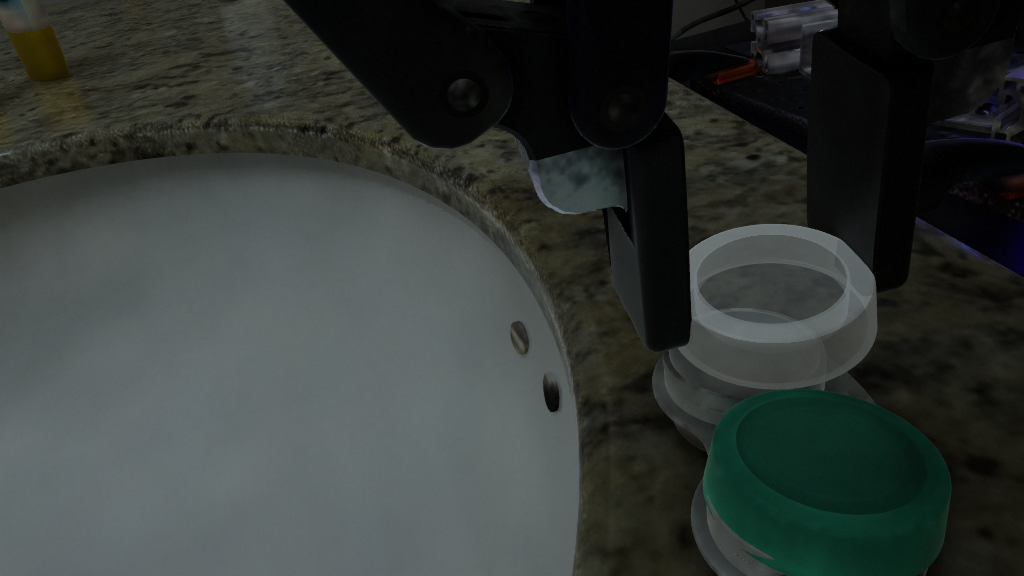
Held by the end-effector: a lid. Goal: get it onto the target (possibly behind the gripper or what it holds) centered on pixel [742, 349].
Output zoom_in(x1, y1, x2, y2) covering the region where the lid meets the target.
zoom_in(550, 140, 980, 570)
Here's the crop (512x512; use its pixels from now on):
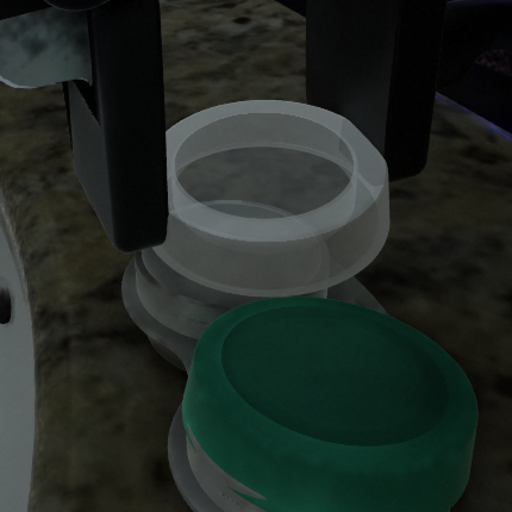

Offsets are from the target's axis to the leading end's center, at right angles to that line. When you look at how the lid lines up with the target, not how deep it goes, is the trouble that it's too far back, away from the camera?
No

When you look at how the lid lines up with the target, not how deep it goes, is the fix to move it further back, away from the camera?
Yes

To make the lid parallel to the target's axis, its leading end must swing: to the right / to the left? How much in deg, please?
Left, 1°

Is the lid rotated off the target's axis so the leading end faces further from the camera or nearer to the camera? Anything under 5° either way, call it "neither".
Further

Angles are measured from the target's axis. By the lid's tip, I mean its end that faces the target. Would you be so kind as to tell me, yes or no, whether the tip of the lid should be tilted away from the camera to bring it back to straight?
No

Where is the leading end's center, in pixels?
[261, 213]

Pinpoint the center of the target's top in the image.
[229, 249]

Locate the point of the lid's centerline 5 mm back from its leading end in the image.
[261, 185]

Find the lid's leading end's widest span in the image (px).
247 px

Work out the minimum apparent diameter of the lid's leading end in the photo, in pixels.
156 px

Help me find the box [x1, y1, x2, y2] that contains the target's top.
[134, 199, 327, 310]

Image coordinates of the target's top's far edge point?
[231, 198]

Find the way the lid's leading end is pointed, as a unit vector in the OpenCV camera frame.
[0.19, 0.78, 0.60]

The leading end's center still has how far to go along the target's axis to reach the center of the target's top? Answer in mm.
8.7 mm

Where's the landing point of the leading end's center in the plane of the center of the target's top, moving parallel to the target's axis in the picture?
[259, 265]
